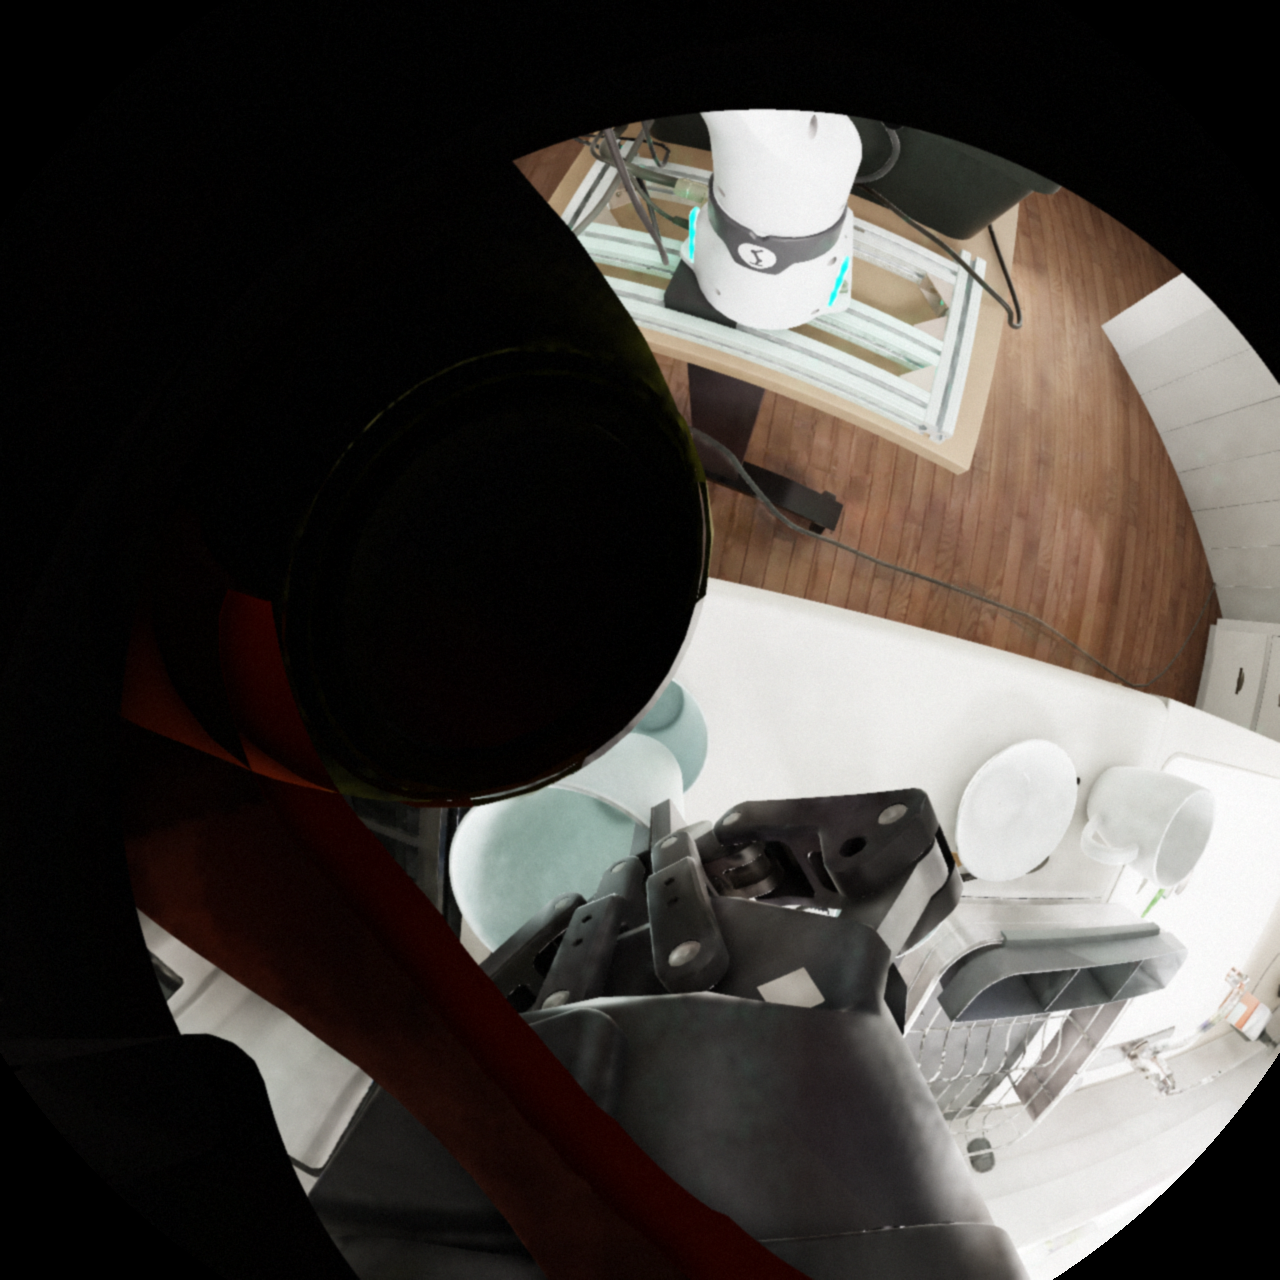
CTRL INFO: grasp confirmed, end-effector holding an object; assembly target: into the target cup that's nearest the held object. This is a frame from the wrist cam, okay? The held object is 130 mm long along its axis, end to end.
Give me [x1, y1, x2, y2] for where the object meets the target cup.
[450, 570, 850, 970]
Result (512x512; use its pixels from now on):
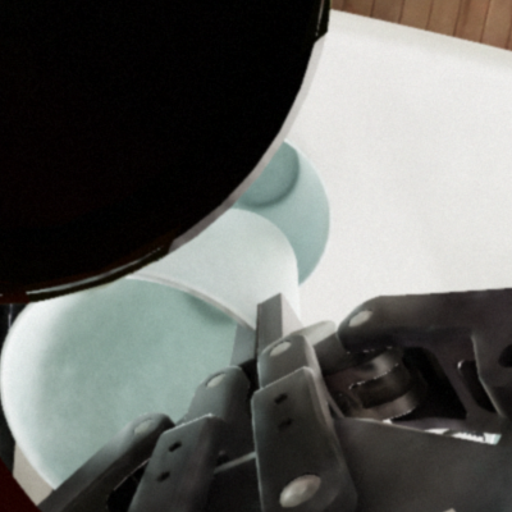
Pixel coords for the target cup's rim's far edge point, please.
(203, 300)
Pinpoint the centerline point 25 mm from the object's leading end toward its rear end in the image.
(223, 287)
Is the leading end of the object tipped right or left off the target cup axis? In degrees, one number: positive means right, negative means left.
5
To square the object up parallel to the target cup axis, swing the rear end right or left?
right
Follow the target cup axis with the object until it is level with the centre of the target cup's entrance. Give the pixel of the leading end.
(237, 261)
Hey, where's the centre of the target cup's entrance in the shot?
(233, 220)
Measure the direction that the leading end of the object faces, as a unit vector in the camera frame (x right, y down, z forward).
[0.18, -0.08, 0.98]
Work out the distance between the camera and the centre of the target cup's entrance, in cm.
30.4 cm
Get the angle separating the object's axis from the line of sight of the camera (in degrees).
23
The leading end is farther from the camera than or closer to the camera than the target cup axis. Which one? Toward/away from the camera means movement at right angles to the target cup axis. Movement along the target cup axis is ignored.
farther
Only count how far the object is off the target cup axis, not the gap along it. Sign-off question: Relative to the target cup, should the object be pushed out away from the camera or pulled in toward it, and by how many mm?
In toward the camera, 18.4 mm
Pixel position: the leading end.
(235, 267)
